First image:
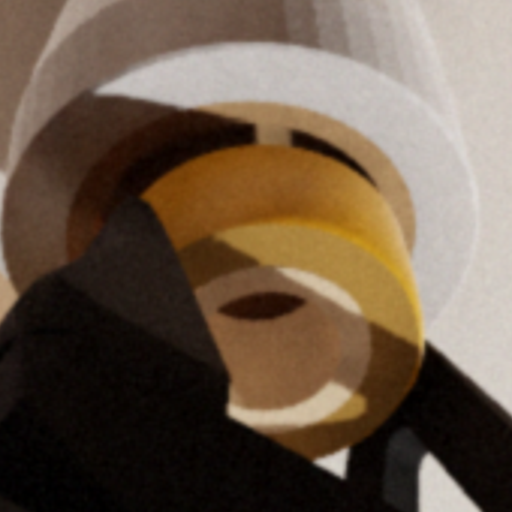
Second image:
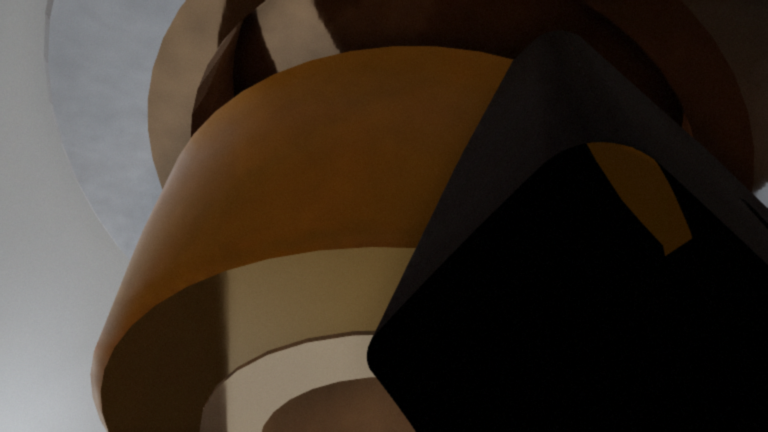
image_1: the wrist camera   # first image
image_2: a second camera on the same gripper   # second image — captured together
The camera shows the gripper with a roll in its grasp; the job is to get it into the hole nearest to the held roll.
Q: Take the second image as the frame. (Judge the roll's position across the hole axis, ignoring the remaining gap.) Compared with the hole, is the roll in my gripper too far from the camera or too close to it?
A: It's too far from the camera.

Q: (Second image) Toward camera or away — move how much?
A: 2.2 mm toward the camera.

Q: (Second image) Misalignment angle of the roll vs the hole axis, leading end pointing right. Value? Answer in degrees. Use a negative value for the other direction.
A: -6.8

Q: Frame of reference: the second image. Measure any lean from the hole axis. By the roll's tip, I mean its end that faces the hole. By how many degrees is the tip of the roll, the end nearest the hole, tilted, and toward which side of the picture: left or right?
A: 6.8° to the left

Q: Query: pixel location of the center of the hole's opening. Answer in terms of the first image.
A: (241, 240)

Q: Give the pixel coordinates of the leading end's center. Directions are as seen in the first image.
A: (257, 265)

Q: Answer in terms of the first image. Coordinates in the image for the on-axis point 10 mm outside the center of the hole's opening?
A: (244, 289)

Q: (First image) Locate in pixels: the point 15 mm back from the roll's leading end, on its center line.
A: (265, 334)

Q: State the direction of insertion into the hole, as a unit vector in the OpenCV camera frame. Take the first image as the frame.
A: [-0.03, -0.49, 0.87]

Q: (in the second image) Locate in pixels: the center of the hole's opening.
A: (429, 199)

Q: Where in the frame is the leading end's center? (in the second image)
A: (418, 259)

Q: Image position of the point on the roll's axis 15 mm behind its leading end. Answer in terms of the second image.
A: (409, 414)

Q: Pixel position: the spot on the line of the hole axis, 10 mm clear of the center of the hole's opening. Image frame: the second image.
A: (411, 281)

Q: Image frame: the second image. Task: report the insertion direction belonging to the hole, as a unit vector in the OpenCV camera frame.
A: [0.19, -0.66, 0.72]

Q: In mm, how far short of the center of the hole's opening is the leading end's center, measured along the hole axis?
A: 5.5 mm

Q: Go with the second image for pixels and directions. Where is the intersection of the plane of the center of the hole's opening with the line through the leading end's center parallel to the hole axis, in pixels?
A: (427, 217)

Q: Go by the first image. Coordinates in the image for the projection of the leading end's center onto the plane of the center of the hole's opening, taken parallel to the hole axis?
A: (255, 239)
